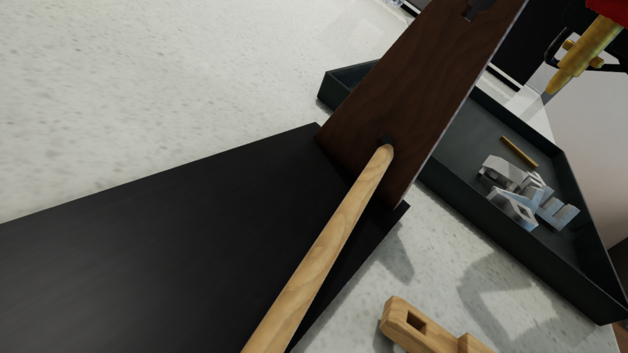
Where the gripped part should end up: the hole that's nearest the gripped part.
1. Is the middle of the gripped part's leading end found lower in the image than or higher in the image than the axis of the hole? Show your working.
Leading end at x=388, y=148, hole at x=383, y=142
Gap along the axis ≈ 3.9 mm
Pushed straight in, it lands at x=390, y=147
Its miss has a component of 3.2 px down in the image
Scale that way ≈ 2.07 px/mm
Offset = 3.2 / 2.07 = 1.5 mm
Answer: lower
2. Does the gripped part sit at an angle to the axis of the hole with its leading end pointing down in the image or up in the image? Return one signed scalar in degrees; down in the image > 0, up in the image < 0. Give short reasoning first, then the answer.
Leading end at x=388, y=148
50 mm back along its center line: x=353, y=204
If it were straight, that would be at x=340, y=180
The difference has a component of 21.9 px down in the image
At about 2.64 px/mm, that's 21.9 / 2.64 = 8.3 mm
Its tail end leans asin(8.3 / 50) = 10° that way, so its leading end points up in the image
Answer: -10
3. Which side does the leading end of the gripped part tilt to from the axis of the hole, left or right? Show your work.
Leading end at x=388, y=148
50 mm back along its center line: x=353, y=204
If it were straight, that would be at x=340, y=180
The difference has a component of 13.6 px right
At about 2.63 px/mm, that's 13.6 / 2.63 = 5.2 mm
Its tail end leans asin(5.2 / 50) = 6° that way, so its leading end points left
Answer: left
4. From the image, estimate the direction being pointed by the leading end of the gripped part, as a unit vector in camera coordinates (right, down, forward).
[0.40, -0.45, 0.80]
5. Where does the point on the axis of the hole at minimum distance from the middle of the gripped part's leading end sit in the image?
x=380, y=144
